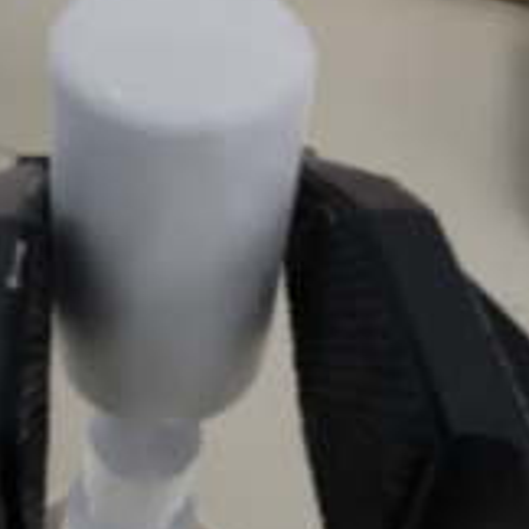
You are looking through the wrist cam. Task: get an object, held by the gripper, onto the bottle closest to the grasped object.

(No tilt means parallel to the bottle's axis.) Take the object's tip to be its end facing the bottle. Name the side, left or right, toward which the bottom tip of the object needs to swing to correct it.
left
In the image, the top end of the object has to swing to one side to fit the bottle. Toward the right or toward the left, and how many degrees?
Toward the right, 3.6°
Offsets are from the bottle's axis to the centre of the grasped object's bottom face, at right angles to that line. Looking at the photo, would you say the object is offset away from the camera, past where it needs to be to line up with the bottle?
Yes
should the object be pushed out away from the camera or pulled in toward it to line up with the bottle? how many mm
pulled in toward the camera, 2 mm
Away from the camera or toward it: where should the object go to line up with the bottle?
Toward it
